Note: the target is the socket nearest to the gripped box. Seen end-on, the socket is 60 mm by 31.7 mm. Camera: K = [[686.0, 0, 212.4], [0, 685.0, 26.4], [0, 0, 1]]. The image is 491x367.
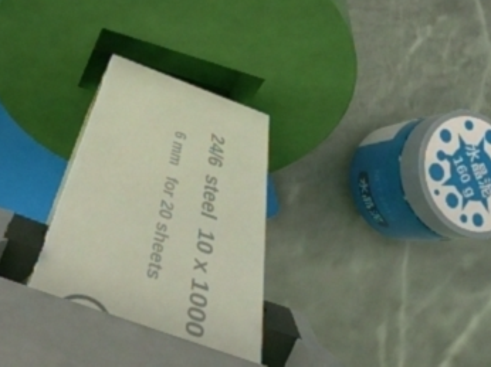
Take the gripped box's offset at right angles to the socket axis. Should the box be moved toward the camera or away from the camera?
toward the camera
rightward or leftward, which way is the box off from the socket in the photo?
rightward
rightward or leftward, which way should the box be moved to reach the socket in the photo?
leftward
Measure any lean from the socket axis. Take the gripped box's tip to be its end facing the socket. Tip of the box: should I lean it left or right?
Left.
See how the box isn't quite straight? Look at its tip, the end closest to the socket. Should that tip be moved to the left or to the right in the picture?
Left
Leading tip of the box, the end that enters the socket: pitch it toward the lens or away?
Toward the lens
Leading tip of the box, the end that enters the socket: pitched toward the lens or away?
Away
